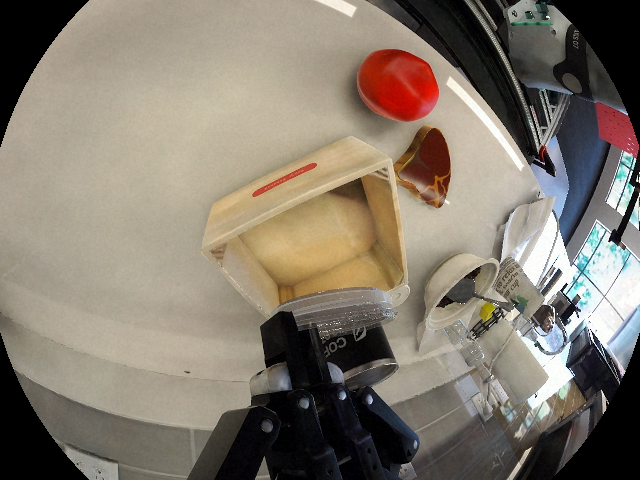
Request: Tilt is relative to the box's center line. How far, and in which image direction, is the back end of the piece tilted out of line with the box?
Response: 11° to the left
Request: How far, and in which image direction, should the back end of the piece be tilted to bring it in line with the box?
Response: 11° to the right
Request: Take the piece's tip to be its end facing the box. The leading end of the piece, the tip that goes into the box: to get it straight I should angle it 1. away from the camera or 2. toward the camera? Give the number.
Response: 1
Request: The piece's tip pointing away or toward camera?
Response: toward
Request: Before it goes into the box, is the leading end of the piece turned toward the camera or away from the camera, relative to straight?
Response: toward
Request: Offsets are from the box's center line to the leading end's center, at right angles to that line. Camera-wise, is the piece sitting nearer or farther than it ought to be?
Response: nearer
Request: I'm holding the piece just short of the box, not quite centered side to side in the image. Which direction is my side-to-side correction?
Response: Rightward.
